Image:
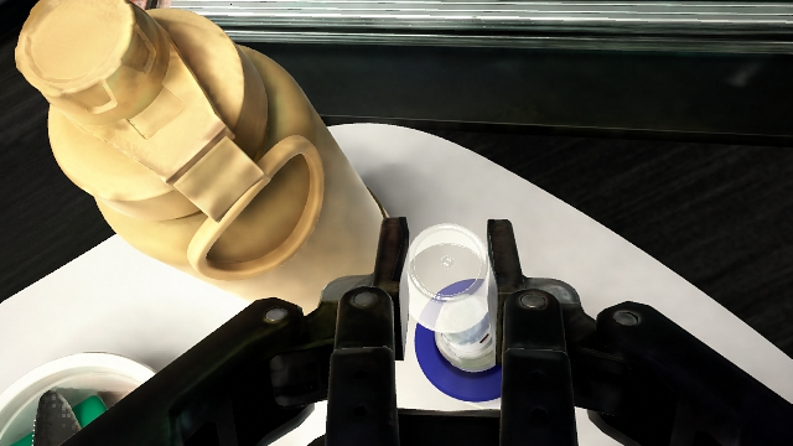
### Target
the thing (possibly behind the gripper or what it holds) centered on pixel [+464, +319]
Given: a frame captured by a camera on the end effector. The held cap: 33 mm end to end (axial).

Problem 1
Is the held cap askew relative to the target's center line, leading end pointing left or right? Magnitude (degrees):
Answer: left, 6°
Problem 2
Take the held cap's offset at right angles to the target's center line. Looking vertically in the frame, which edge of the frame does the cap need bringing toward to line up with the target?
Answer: The bottom edge
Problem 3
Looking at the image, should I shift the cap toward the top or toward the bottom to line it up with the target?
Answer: Shift it toward the bottom of the image.
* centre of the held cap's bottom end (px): (447, 287)
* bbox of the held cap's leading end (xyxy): [402, 243, 494, 333]
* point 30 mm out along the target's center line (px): (455, 303)
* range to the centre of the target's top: 23.1 cm
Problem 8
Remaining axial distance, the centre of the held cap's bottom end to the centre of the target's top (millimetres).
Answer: Hard to tell when looking along the axis: probably 18 to 42 mm. A side view would settle it.
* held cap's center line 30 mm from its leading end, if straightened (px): (435, 264)
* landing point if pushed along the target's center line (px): (457, 304)
